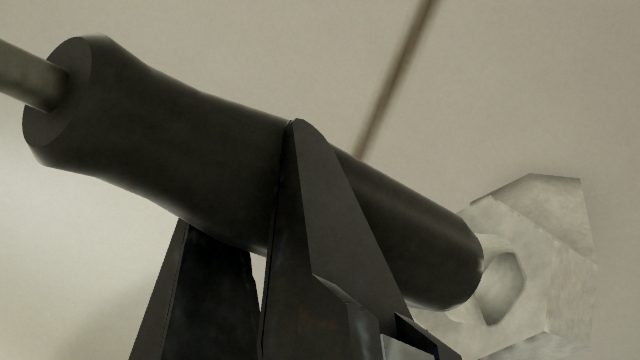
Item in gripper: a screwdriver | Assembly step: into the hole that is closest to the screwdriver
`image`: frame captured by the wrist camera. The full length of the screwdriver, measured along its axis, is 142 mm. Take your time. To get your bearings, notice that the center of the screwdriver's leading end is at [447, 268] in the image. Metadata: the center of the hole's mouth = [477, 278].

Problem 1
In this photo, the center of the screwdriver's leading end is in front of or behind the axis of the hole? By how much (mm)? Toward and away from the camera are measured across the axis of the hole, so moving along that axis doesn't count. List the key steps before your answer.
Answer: Leading end at [447, 268], hole at [477, 278]
Gap along the axis ≈ 23.7 mm
Pushed straight in, it lands at [500, 289]
Its miss has a component of 25.5 px toward the viewer
Scale that way ≈ 4.51 px/mm
Offset = 25.5 / 4.51 = 5.7 mm
=> In front, 5.7 mm
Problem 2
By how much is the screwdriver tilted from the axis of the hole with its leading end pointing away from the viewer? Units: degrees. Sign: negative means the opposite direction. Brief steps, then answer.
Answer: If it were straight, the screwdriver would be seen about 29° from end-on
It's seen about 35° from end-on
Its rear end leans 35 - 29 = 6° away from the viewer, so its leading end points toward the viewer
=> -6
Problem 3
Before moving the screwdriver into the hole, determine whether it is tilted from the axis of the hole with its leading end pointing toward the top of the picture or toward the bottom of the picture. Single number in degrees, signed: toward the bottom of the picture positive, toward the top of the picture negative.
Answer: +2
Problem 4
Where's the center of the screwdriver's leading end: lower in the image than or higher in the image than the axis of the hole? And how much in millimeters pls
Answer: Lower, 0.4 mm
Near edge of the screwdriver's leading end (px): [484, 283]
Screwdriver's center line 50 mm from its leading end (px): [251, 179]
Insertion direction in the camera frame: [0.58, 0.27, 0.77]
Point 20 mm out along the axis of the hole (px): [432, 260]
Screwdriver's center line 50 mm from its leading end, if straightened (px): [273, 199]
